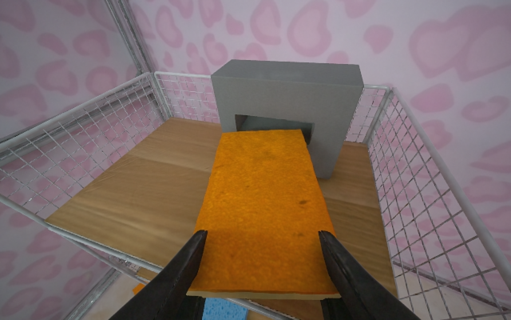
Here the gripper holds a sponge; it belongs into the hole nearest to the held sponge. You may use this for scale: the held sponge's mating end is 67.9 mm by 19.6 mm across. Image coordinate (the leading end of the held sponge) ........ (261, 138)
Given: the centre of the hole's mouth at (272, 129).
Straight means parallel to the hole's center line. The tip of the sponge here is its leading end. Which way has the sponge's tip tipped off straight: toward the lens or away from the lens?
Away from the lens, by 9°.
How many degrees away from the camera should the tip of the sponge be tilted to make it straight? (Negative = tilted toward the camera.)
-9°
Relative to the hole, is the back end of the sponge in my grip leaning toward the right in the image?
Yes
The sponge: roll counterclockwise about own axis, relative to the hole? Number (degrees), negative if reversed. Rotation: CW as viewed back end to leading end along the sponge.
0
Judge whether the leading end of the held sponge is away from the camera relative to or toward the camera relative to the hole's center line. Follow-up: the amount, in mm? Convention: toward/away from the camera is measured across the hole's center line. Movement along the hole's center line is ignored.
Away, 5 mm
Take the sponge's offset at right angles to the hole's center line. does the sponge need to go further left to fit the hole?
no
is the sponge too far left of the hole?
yes
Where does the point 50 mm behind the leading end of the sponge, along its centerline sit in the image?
(261, 180)
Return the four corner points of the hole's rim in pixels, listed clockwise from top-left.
(234, 113), (315, 123), (310, 145), (237, 134)
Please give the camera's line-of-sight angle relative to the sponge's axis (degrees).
35°
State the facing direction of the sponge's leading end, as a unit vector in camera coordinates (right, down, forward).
[0.02, -0.66, 0.75]
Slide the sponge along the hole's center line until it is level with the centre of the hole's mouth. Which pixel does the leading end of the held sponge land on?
(264, 130)
